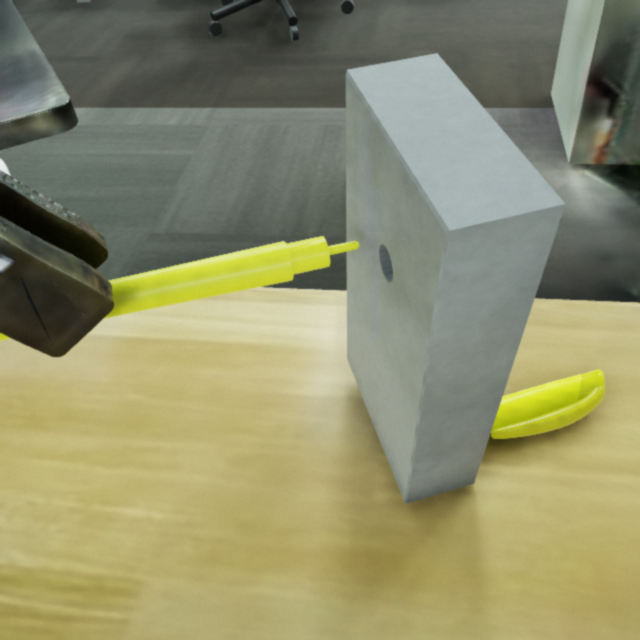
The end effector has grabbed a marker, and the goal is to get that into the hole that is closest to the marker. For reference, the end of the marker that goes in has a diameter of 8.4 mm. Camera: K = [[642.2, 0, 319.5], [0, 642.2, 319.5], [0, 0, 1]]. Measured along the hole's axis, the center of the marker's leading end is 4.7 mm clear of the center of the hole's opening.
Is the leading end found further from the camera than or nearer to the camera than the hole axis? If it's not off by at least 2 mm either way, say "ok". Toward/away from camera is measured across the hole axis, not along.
Further

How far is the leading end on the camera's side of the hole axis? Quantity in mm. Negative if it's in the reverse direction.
-5.7

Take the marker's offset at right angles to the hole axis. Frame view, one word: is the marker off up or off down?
up
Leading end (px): [359, 244]
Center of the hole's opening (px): [386, 263]
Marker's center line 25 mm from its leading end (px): [270, 263]
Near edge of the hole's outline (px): [391, 262]
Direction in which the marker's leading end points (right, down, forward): [0.96, -0.22, 0.19]
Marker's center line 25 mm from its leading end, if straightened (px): [270, 264]
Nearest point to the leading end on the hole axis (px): [369, 267]
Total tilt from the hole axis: 2 deg
